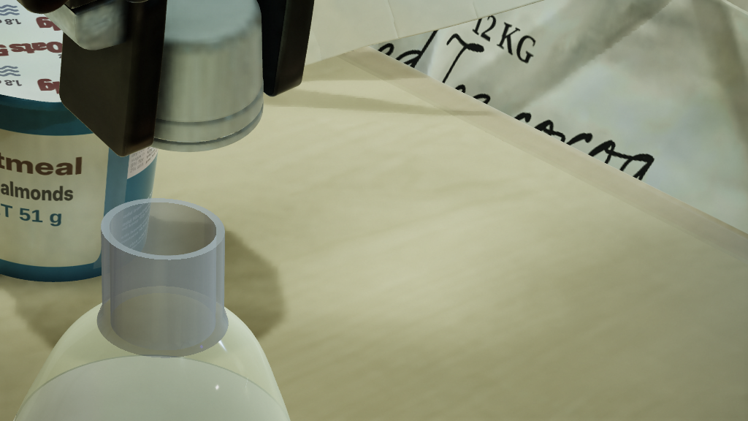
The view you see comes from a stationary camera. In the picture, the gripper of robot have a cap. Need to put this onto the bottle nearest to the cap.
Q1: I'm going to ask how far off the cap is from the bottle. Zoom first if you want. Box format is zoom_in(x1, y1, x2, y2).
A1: zoom_in(0, 0, 420, 420)
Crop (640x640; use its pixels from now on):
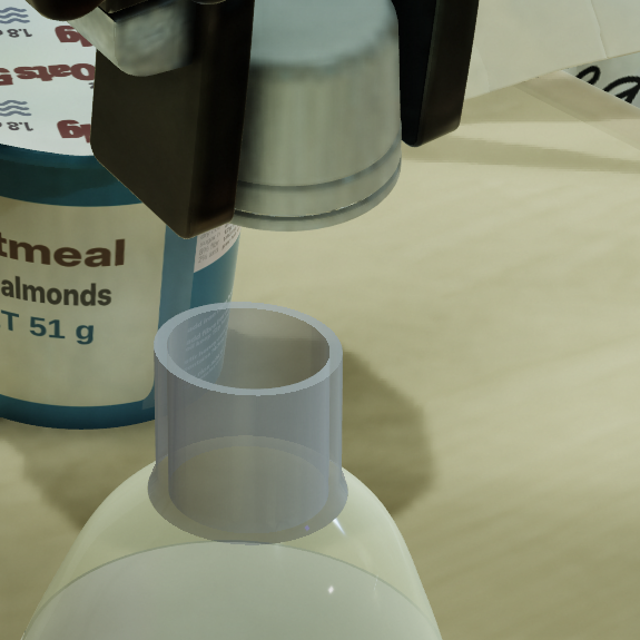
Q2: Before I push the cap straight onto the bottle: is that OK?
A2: Not yet. Swing the cap's tail end 7 degrees away from the camera, pivoting on its lower end. Move the cap 3 mm left and 4 mm toward the camera. Then guide it straight on.
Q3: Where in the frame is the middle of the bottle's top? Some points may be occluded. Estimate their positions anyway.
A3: (248, 347)
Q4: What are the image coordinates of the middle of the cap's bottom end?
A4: (281, 163)
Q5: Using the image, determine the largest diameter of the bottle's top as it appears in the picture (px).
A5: 187 px
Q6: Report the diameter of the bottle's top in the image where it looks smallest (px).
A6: 94 px
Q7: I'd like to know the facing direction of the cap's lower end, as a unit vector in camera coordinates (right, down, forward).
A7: [-0.08, 0.80, 0.59]
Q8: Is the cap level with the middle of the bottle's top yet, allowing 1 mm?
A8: no
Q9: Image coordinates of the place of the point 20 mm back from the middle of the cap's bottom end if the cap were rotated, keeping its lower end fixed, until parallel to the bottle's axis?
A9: (288, 22)
